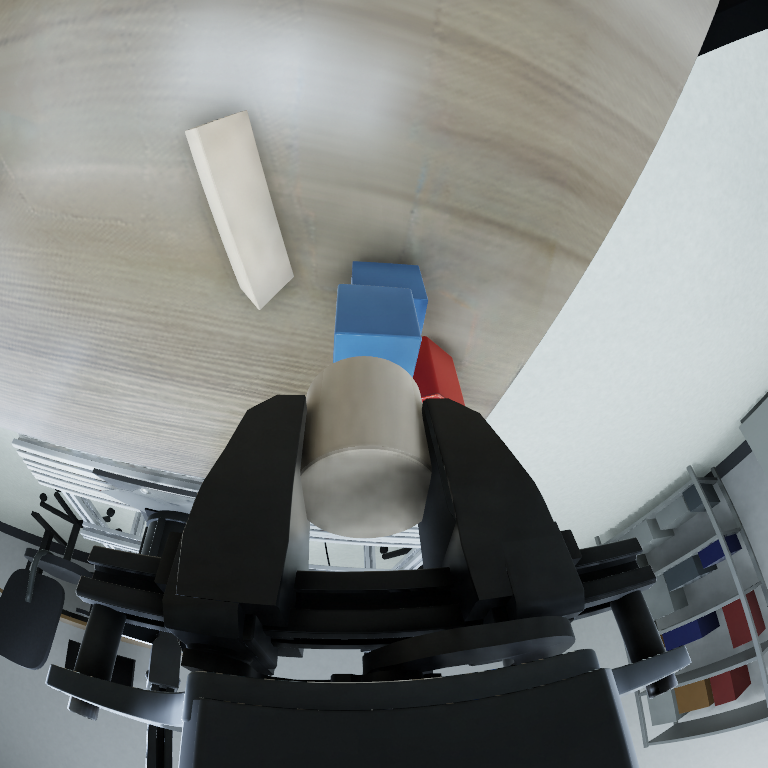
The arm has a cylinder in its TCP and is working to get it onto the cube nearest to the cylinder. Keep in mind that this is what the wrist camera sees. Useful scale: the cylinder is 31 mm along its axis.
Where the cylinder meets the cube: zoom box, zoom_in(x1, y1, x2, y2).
zoom_in(130, 80, 600, 550)
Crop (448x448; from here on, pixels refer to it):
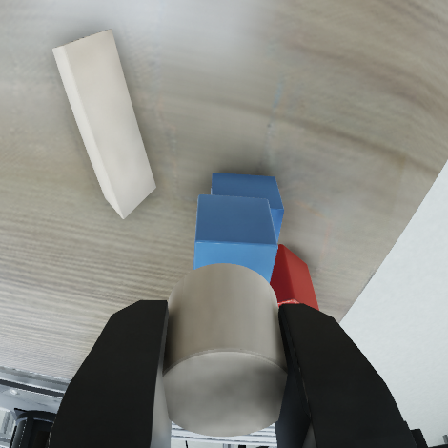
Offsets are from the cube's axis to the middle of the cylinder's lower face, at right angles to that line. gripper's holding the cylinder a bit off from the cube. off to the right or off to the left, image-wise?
to the left
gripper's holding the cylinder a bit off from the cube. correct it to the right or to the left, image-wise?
to the right
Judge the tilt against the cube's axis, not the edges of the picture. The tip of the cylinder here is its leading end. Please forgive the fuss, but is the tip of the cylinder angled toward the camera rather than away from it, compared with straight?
No
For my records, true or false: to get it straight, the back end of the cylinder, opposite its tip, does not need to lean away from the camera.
False
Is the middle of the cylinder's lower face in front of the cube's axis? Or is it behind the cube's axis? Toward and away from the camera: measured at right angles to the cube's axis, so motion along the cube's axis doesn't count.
In front
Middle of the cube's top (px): (232, 275)
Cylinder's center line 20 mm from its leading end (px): (224, 363)
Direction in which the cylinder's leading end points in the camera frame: [-0.06, -0.57, 0.82]
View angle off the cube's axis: 43°
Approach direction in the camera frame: [-0.06, -0.71, 0.70]
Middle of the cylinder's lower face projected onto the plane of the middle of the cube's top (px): (221, 245)
